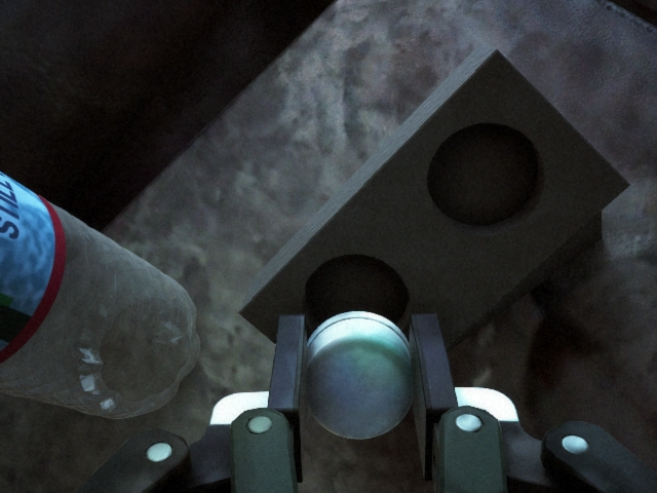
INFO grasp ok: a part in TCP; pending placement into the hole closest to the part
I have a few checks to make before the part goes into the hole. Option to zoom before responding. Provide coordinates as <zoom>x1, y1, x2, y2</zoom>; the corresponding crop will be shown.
<zoom>240, 220, 490, 470</zoom>
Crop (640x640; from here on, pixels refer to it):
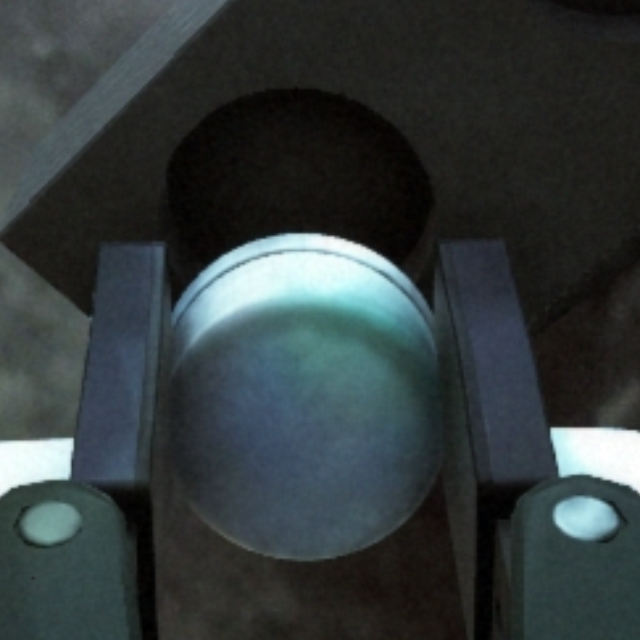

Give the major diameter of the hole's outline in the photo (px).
278

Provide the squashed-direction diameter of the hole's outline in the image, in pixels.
251

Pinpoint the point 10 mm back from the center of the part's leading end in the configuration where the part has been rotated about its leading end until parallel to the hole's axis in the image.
(298, 417)

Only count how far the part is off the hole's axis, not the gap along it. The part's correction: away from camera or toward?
Toward the camera.

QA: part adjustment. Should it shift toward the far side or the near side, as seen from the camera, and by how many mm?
Near side, 10.4 mm

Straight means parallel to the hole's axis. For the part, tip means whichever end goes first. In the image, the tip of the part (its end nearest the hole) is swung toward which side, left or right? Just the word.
left

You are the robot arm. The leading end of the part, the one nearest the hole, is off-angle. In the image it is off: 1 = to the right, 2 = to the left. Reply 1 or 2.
2

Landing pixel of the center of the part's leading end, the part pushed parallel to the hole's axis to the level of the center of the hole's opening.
(306, 306)

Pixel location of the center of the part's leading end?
(301, 368)

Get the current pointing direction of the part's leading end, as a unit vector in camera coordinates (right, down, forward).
[0.00, -0.21, 0.98]

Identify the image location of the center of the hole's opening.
(296, 217)

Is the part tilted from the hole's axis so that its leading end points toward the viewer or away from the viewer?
away

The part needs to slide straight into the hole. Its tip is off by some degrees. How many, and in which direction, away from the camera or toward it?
7 degrees, away from the camera.

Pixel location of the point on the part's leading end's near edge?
(312, 232)
